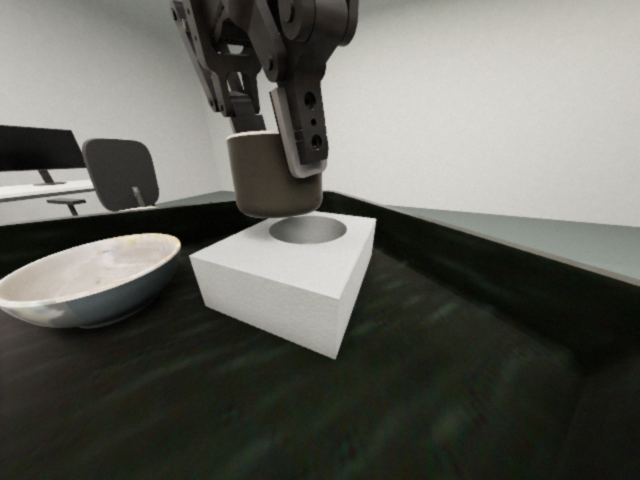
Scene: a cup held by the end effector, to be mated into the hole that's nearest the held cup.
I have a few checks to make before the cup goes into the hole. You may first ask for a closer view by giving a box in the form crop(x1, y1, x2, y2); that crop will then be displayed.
crop(170, 80, 410, 320)
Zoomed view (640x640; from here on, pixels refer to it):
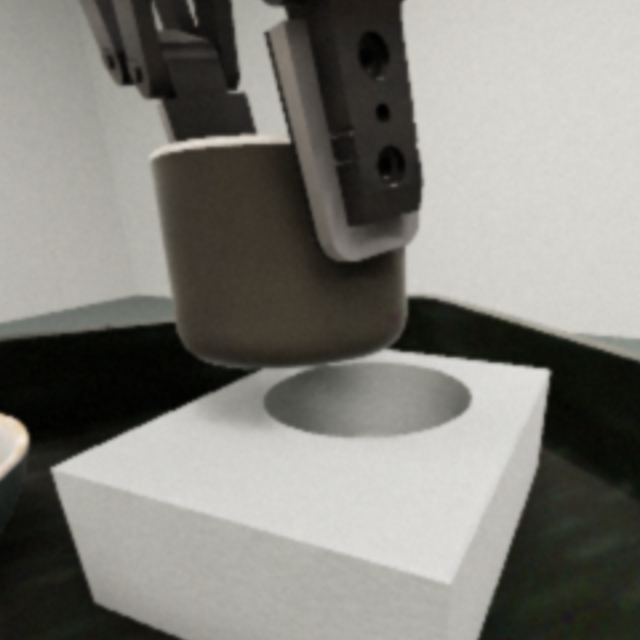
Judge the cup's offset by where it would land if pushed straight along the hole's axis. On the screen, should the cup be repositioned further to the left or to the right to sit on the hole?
It should be repositioned further to the right.
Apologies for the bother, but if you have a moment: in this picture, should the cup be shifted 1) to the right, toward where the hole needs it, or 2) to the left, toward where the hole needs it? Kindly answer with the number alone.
1
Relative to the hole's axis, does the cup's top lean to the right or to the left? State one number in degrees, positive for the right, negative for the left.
-1
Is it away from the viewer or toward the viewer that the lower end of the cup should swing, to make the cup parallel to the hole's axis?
Away
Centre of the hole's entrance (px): (369, 393)
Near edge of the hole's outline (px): (378, 437)
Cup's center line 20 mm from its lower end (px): (291, 268)
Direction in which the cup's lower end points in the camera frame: [0.03, 0.94, 0.35]
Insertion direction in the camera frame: [0.00, 0.91, 0.42]
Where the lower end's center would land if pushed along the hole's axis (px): (303, 398)
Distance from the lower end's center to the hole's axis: 18.2 mm
